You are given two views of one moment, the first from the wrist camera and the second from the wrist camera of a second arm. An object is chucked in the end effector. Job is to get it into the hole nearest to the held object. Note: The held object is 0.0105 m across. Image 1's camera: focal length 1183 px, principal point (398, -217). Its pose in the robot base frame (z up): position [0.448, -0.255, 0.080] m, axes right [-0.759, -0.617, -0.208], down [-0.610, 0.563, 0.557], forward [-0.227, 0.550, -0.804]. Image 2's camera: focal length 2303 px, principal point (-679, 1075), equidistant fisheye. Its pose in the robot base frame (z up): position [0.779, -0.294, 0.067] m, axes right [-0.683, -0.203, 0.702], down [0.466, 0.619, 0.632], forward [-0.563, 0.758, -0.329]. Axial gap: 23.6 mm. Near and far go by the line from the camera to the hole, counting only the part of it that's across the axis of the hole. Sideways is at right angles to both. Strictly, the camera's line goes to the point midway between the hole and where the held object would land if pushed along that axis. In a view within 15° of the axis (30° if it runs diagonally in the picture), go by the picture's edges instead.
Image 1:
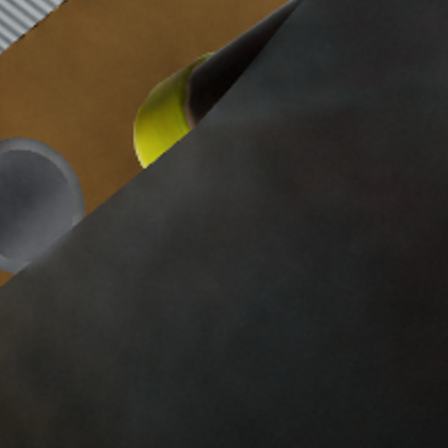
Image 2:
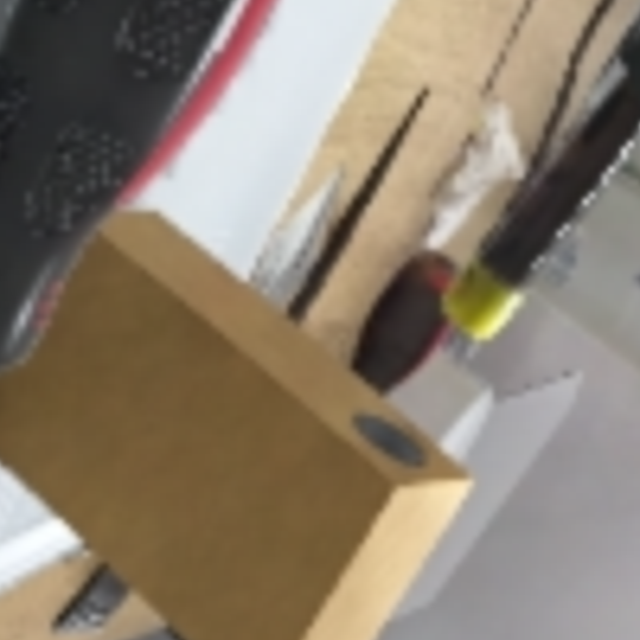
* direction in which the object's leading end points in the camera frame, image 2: [-0.30, 0.52, 0.80]
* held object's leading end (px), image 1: (176, 140)
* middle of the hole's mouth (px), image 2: (390, 439)
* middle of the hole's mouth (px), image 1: (24, 204)
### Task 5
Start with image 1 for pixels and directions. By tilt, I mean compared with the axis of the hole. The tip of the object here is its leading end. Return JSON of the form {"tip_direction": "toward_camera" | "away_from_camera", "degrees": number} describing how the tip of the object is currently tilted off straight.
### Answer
{"tip_direction": "away_from_camera", "degrees": 8.8}
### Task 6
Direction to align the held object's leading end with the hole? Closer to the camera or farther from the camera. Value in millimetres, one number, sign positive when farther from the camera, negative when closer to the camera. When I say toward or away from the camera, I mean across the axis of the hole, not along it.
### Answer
-2
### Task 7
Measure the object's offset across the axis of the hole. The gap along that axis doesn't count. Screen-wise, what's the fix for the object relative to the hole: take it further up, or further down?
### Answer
Take it further up on the screen.
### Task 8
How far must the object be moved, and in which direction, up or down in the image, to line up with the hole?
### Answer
3 mm up
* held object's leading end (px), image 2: (463, 320)
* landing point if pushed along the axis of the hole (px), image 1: (51, 222)
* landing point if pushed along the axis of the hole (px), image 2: (396, 435)
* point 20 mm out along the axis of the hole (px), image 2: (447, 342)
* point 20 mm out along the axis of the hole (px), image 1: (126, 133)
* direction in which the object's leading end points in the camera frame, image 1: [-0.58, 0.48, 0.66]
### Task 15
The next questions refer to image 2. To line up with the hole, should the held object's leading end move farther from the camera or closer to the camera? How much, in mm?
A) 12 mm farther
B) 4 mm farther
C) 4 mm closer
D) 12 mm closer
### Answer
C
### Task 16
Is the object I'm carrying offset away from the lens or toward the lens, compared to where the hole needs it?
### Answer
It's offset away from the lens.
